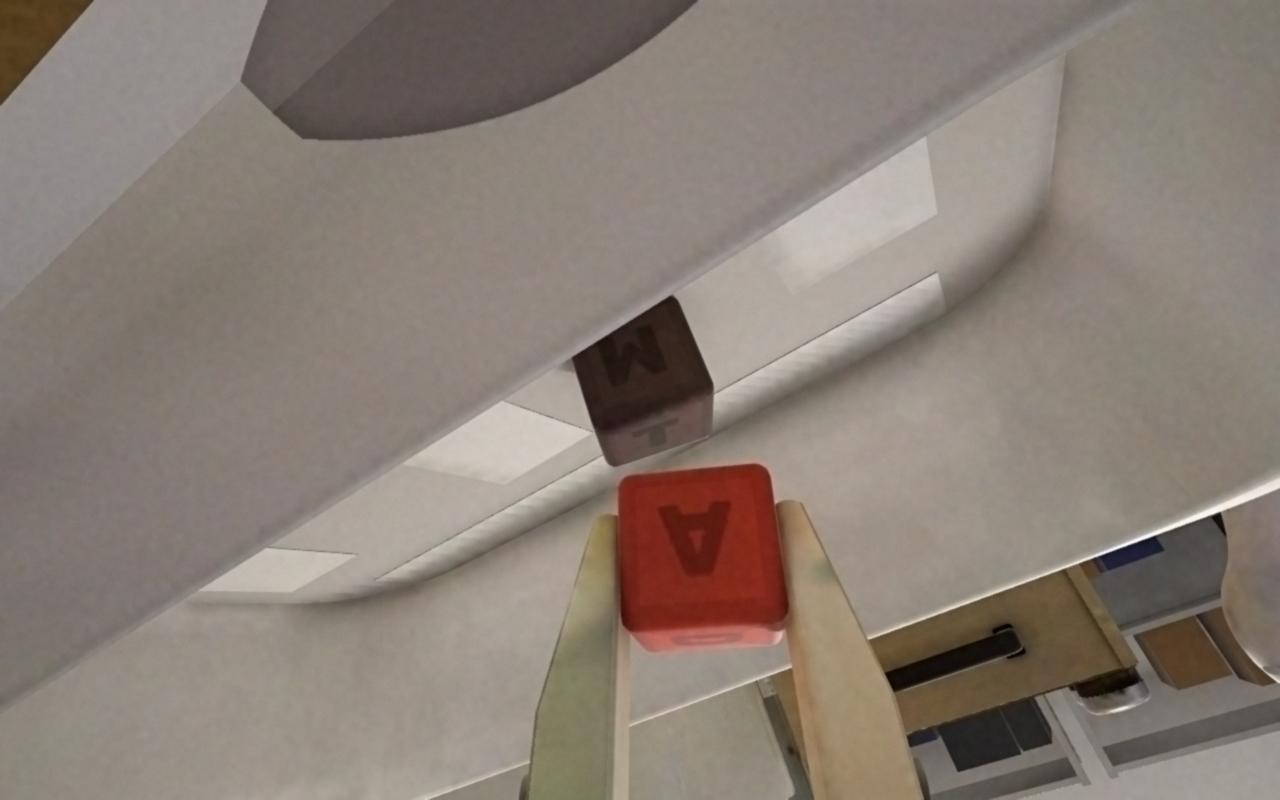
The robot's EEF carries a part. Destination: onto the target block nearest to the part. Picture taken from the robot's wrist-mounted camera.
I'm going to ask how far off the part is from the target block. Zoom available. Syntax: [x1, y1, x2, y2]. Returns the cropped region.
[470, 200, 950, 680]
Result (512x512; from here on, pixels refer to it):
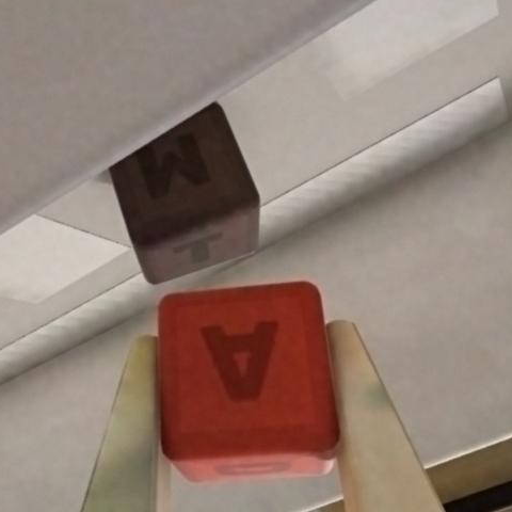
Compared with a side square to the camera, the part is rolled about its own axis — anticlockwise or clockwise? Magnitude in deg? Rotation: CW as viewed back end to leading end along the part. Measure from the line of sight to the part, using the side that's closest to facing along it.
Anticlockwise, 2.3 deg
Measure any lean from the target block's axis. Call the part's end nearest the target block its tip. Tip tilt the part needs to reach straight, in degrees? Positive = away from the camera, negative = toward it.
-4.9°
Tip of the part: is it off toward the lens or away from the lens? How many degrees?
Away from the lens, 4.9°
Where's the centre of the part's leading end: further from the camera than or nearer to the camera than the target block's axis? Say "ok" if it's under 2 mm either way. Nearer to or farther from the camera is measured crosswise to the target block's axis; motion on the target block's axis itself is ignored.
Nearer
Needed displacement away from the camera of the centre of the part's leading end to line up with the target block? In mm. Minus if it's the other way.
17.0
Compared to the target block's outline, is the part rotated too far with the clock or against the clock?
against
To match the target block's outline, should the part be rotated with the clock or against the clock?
with
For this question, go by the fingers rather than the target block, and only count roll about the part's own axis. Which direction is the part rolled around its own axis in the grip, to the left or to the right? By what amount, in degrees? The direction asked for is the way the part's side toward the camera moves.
Left, 1.5 deg
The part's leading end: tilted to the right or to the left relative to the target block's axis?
Right
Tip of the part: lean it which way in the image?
Left
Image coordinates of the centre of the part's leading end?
(241, 311)
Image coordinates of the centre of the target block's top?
(202, 249)
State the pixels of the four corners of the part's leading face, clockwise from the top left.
(158, 290), (315, 275), (312, 329), (180, 340)
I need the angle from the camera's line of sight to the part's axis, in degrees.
69.0 deg
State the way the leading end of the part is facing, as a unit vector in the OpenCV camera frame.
[-0.04, -0.87, 0.49]
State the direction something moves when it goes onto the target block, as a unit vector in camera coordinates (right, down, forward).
[-0.30, -0.85, 0.44]
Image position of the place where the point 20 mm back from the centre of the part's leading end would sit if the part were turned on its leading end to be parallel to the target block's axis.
(273, 395)
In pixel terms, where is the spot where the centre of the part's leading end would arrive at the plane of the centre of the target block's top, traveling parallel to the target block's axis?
(207, 219)
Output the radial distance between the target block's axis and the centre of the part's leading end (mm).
17.4 mm
